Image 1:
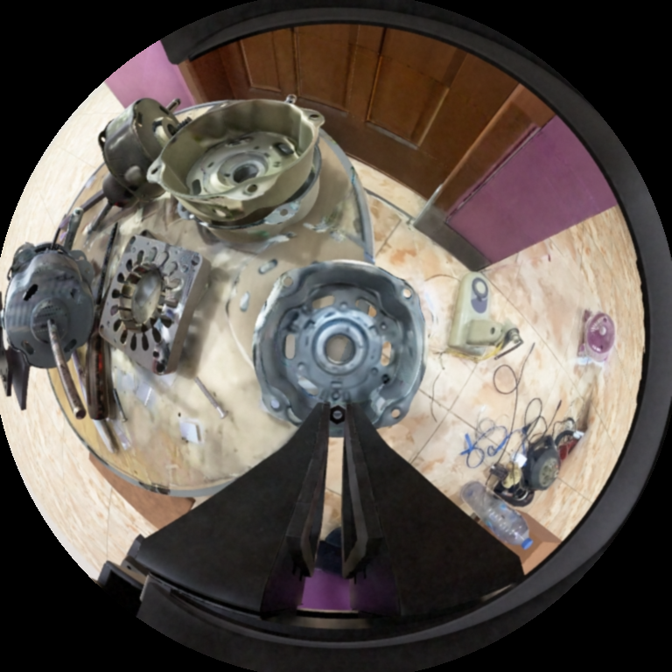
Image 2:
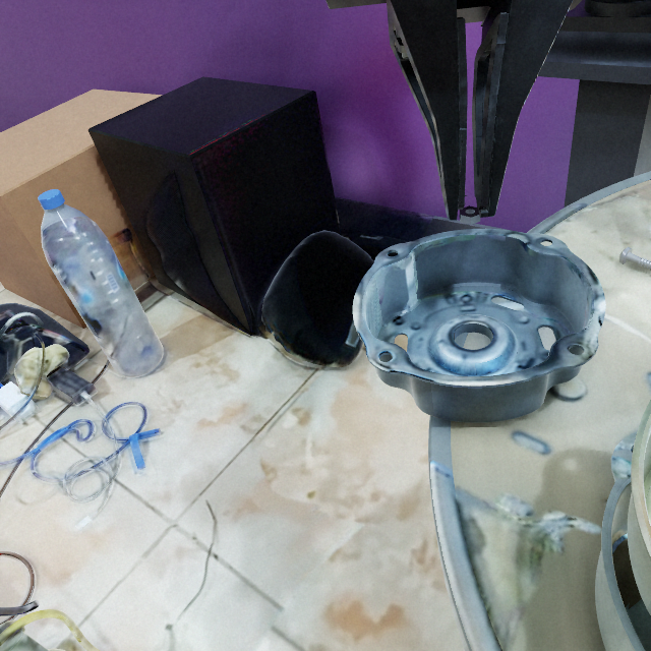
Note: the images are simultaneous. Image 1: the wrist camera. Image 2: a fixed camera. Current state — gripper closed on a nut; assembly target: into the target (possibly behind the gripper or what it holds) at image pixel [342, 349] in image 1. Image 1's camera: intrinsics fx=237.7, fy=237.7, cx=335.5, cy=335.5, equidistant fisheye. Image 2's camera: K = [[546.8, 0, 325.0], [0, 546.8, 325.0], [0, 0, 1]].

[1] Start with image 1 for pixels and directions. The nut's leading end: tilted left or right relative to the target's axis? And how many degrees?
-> 4° right

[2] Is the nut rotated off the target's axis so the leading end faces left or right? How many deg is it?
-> 4° right

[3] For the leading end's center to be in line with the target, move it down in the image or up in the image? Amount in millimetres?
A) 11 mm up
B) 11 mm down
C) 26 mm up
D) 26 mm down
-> C

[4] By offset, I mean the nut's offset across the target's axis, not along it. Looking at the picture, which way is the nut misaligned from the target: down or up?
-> Down

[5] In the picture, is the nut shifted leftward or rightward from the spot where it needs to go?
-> It's shifted leftward.

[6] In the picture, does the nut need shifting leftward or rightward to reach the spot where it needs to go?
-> It needs shifting rightward.
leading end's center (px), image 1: (337, 412)
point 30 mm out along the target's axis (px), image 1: (348, 351)
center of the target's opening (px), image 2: (472, 295)
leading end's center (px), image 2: (469, 218)
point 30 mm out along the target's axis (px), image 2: (472, 224)
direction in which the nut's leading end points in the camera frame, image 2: [0.11, 0.75, 0.65]
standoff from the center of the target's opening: 16 mm
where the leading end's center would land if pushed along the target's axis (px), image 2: (469, 253)
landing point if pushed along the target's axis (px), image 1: (335, 403)

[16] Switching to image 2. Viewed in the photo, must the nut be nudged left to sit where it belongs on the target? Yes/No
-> No

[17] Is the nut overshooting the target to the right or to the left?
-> left
